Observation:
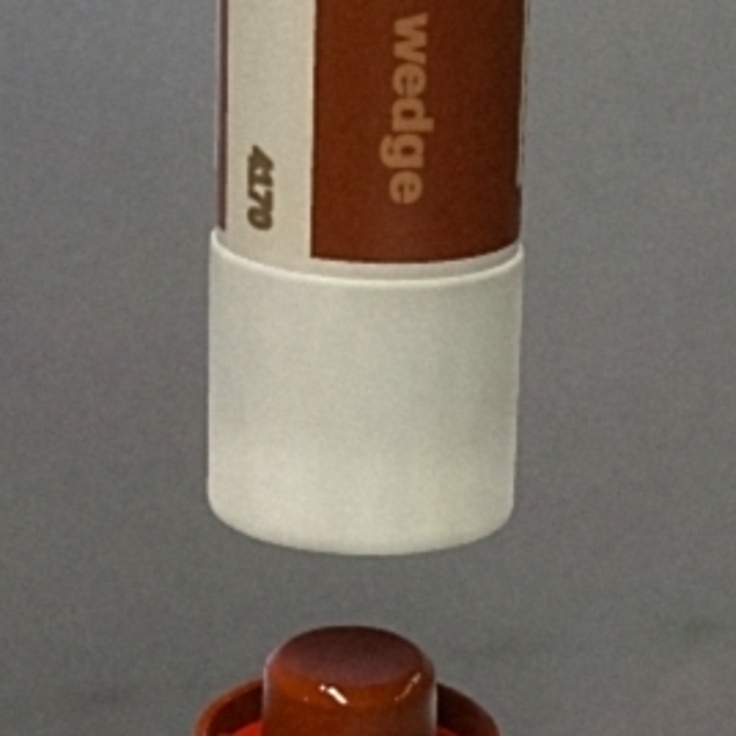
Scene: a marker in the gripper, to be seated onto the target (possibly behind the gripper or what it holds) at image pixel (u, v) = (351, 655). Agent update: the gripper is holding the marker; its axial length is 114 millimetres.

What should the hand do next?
Tilt the marker's tail end 4.8 deg toward the camera, pivoting on its leading end. Then push it straight on.
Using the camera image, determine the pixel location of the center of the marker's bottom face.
(361, 505)
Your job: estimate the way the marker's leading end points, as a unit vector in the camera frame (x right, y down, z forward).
[-0.09, 0.93, 0.36]
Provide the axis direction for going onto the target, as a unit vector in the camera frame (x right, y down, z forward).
[-0.10, 0.90, 0.43]
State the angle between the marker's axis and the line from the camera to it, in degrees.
70.5 deg
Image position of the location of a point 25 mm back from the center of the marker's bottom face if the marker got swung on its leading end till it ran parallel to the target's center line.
(372, 105)
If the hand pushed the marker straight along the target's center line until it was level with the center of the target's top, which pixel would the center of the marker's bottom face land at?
(357, 655)
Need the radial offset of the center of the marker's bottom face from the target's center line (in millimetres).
0.4 mm
